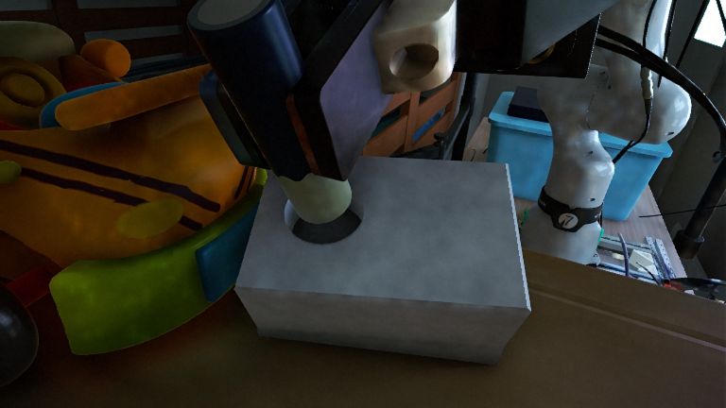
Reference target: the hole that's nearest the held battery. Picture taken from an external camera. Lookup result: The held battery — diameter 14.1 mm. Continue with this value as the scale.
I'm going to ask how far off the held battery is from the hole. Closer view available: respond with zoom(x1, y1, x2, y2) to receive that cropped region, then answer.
zoom(180, 10, 530, 360)
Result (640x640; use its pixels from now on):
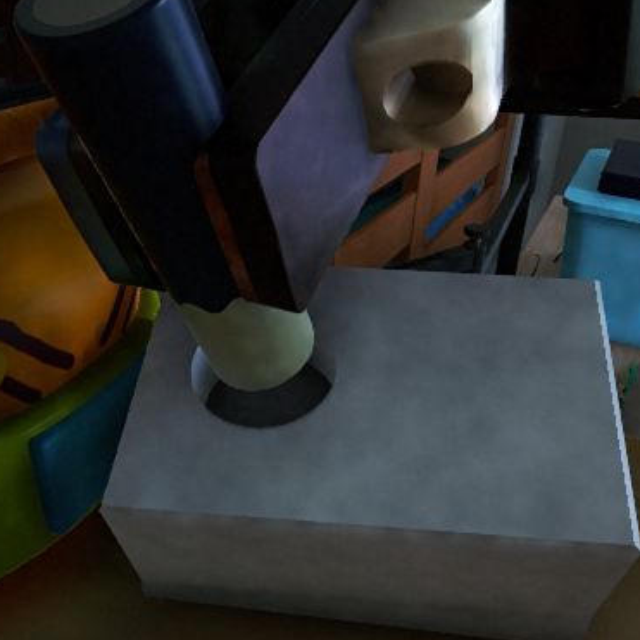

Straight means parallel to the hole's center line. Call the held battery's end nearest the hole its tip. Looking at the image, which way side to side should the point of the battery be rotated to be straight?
Left

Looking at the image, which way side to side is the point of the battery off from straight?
Right

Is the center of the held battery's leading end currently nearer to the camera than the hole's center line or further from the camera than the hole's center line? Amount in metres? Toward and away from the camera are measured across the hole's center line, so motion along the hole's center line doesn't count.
Further, 0.0005 m

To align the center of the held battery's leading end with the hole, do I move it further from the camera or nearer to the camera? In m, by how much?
Nearer, 0.0005 m

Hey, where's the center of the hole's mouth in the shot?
[264, 365]

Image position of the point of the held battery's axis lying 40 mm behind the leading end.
[144, 97]

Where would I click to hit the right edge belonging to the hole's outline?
[335, 354]

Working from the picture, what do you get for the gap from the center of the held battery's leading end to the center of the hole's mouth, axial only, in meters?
0.0022 m

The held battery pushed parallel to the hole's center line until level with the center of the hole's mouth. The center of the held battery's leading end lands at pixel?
[266, 362]

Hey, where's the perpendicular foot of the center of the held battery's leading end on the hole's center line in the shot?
[262, 355]
